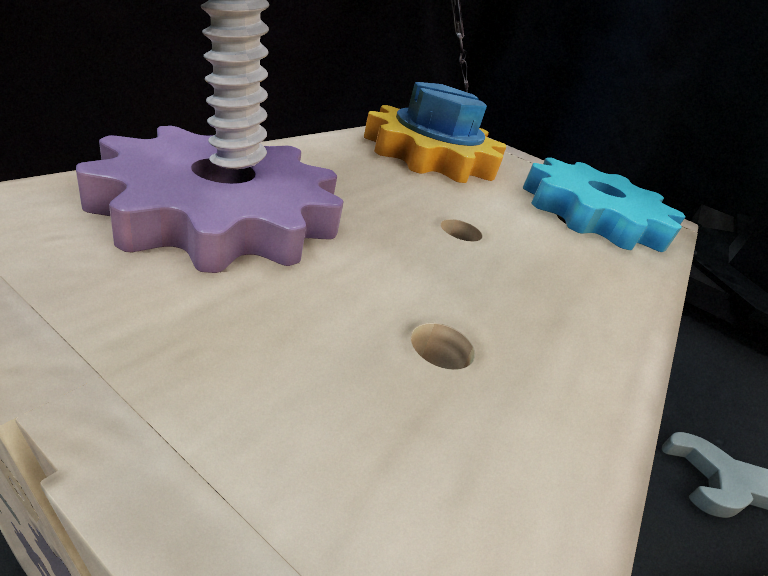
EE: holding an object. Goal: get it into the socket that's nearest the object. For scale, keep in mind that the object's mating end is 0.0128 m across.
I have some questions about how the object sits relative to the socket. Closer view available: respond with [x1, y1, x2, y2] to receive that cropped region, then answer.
[90, 0, 410, 320]
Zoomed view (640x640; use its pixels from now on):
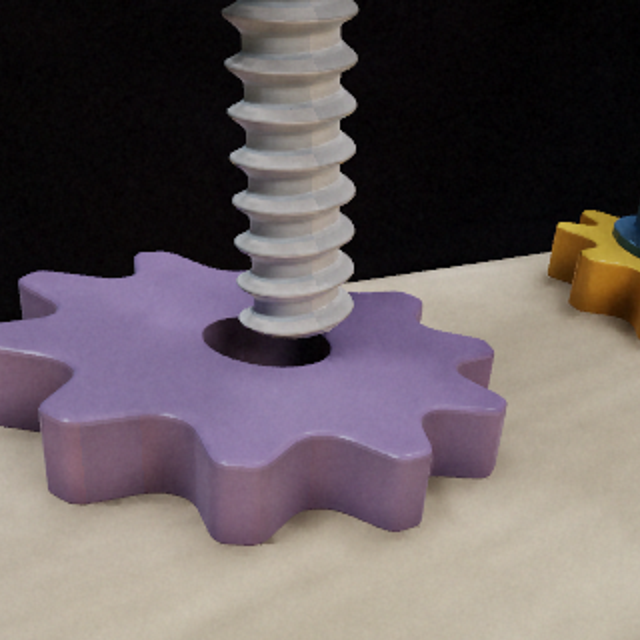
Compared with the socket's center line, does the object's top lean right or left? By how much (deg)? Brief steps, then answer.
Lower end at (292, 324)
20 mm back along its center line: (287, 124)
If it were straight, that would be at (302, 127)
The difference has a component of 14.5 px left
At about 11.07 px/mm, that's 14.5 / 11.07 = 1.3 mm
Its top leans asin(1.3 / 20) = 4° that way, so its lower end points right
Answer: Left, 4°
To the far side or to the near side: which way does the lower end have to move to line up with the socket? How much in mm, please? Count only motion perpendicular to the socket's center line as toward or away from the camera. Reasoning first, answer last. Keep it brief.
Lower end at (292, 324), socket at (268, 339)
Gap along the axis ≈ 2.0 mm
Pushed straight in, it lands at (291, 341)
Its miss has a component of 0.6 px to the far side
Scale that way ≈ 3.69 px/mm
Offset = 0.6 / 3.69 = 0.2 mm
Answer: Near side, 0.2 mm
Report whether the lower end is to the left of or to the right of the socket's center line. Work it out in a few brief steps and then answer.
Lower end at (292, 324), socket at (268, 339)
Gap along the axis ≈ 2.0 mm
Pushed straight in, it lands at (291, 341)
Its miss has a component of 23.1 px right
Scale that way ≈ 9.69 px/mm
Offset = 23.1 / 9.69 = 2.4 mm
Answer: Right
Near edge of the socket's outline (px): (266, 365)
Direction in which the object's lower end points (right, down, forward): [-0.16, 0.81, 0.56]
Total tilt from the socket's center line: 4°
